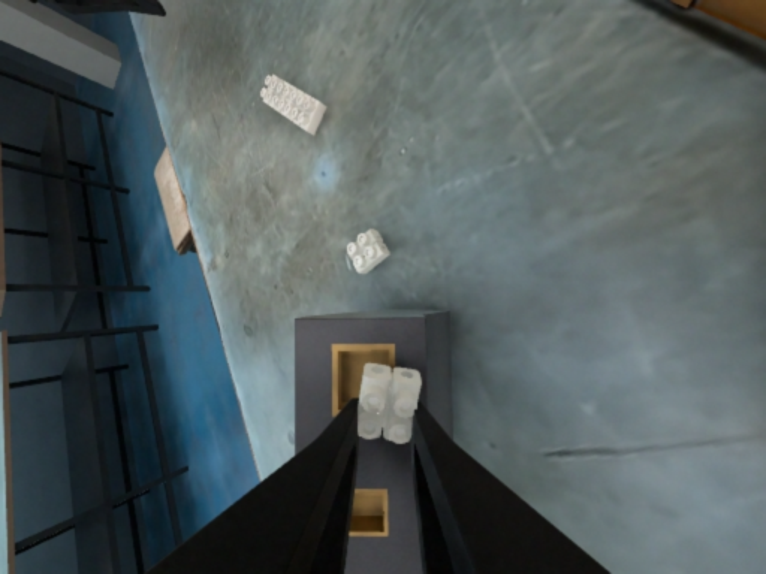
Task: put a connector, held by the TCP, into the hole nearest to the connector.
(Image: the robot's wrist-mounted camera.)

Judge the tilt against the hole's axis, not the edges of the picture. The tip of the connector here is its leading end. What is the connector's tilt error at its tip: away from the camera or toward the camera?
The tip is off by 14.6° toward the camera.
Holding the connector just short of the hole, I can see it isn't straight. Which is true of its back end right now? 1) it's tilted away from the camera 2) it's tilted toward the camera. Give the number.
1
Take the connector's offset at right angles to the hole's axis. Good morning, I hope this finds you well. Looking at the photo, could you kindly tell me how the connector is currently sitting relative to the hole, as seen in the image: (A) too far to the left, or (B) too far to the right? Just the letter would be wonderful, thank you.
B
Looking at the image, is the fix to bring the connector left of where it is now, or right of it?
The fix is to bring it left.
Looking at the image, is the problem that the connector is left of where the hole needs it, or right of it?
It's right of it.
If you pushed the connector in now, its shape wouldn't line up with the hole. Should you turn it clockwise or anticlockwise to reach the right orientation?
Turn it anticlockwise.
